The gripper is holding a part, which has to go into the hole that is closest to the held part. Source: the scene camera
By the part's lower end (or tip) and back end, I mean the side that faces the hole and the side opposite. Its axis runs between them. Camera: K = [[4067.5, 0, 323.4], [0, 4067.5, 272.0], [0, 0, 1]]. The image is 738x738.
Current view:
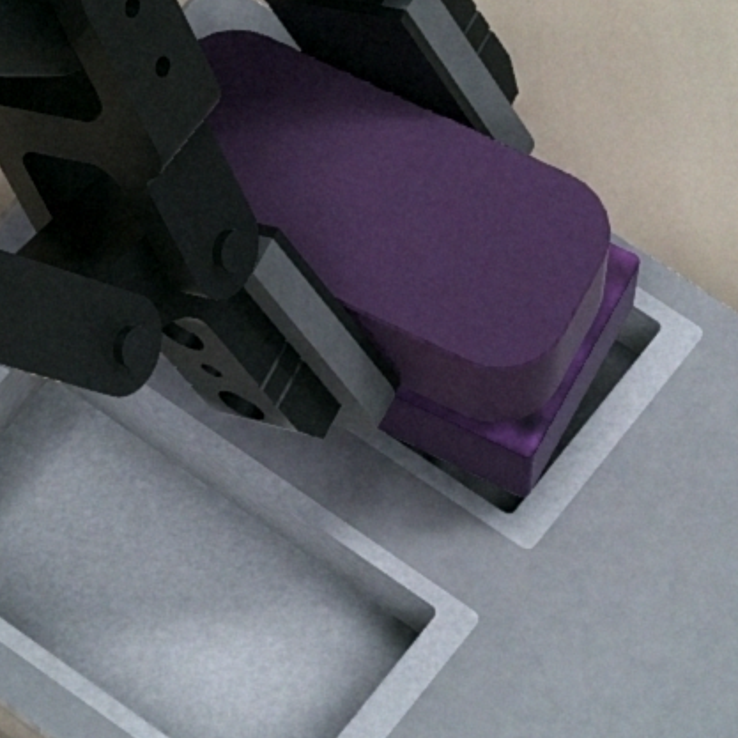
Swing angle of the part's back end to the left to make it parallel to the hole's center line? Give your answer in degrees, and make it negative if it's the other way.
2
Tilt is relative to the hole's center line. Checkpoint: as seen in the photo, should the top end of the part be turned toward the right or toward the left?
left
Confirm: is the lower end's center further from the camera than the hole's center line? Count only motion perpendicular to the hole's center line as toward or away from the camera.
No
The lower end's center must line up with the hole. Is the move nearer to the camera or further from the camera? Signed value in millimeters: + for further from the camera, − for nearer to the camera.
2.9
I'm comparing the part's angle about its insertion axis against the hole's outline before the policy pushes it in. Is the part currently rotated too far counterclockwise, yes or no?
Yes.
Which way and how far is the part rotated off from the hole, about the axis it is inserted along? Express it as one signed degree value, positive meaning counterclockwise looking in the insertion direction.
+10°
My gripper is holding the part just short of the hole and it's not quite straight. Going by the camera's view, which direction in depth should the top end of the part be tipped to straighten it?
Away from the camera
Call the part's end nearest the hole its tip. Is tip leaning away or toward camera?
away
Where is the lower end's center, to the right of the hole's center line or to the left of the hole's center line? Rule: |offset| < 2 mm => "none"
Left
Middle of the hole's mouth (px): (387, 287)
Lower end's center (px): (366, 300)
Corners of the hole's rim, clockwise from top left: (269, 67), (663, 325), (510, 519), (114, 249)
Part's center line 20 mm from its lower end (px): (366, 236)
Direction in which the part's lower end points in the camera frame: [0.01, 0.41, 0.91]
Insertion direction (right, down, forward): [0.04, 0.43, 0.90]
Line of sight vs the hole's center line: 26 degrees
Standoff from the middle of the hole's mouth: 2.6 mm
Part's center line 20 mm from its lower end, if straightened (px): (362, 232)
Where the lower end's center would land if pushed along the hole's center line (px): (367, 308)
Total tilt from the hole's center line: 2 degrees
